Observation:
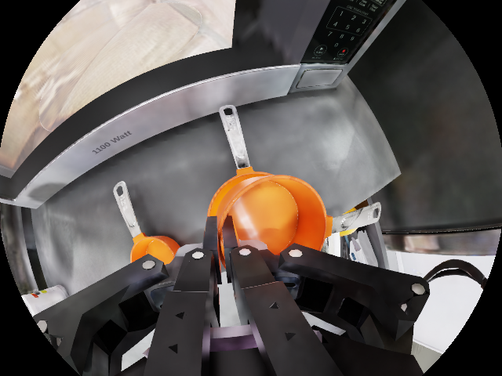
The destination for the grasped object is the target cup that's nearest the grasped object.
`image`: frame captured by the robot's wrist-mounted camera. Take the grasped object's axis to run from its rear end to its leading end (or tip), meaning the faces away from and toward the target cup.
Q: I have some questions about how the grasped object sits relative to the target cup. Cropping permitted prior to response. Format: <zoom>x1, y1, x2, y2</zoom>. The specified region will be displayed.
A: <zoom>160, 130, 360, 330</zoom>
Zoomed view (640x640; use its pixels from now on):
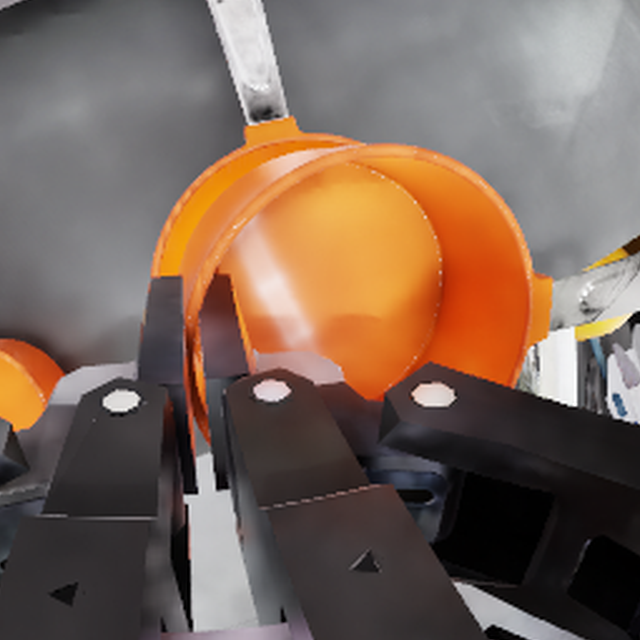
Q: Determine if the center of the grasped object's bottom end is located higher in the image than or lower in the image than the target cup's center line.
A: lower
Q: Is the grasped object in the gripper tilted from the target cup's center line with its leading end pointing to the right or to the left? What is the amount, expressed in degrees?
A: left, 10 degrees
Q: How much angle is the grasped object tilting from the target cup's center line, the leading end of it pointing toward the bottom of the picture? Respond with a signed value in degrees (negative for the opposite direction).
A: -15
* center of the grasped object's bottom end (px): (321, 296)
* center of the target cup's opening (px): (314, 290)
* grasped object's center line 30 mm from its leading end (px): (373, 337)
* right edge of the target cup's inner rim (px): (458, 287)
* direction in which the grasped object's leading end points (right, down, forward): [-0.28, -0.09, 0.96]
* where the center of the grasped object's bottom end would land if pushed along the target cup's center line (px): (310, 295)
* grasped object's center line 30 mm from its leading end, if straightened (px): (349, 297)
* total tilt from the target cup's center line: 18 degrees
